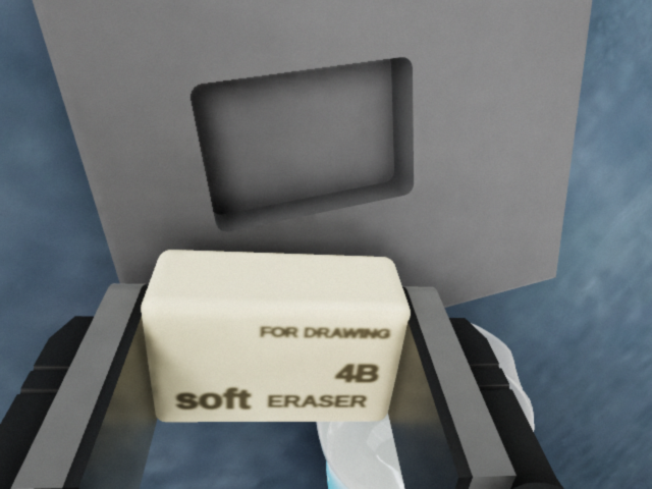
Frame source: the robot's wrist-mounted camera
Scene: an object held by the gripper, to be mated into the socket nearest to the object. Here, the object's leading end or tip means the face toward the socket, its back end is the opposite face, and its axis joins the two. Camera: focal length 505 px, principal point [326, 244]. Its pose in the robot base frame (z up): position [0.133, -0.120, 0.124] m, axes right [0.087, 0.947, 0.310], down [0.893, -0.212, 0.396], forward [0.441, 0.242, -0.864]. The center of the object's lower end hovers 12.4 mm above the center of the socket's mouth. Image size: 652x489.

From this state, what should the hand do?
Swing the object's back end 13 deg to the right and 7 deg toward the top of the picture, pivoting on its leading end. Turn it 9 deg anticlockwise, as seen from its back end. Shift the object 11.1 mm to the right and 26.5 mm toward the top of the picture. Then push it straight in.
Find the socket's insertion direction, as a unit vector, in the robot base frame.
[0.00, 0.00, -1.00]
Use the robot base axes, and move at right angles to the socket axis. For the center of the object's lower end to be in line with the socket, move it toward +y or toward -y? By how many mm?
+y, 13.5 mm
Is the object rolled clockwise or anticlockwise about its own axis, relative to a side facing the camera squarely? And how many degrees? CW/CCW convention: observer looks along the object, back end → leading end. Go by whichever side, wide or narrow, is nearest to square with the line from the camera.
Clockwise, 2 deg
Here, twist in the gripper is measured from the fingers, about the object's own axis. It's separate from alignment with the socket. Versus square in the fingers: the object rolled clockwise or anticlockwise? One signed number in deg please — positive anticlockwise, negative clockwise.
-1
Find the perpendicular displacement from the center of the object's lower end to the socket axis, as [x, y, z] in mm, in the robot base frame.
[-25.3, 13.5, 0.0]
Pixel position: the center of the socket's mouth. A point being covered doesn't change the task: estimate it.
[314, 145]
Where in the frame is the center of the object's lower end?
[277, 308]
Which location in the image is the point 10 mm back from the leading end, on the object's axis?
[276, 346]
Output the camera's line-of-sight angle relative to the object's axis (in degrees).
39 deg
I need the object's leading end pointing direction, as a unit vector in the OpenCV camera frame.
[-0.08, -0.53, 0.84]
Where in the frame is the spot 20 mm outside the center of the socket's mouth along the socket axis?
[351, 175]
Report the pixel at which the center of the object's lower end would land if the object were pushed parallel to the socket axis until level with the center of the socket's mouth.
[263, 277]
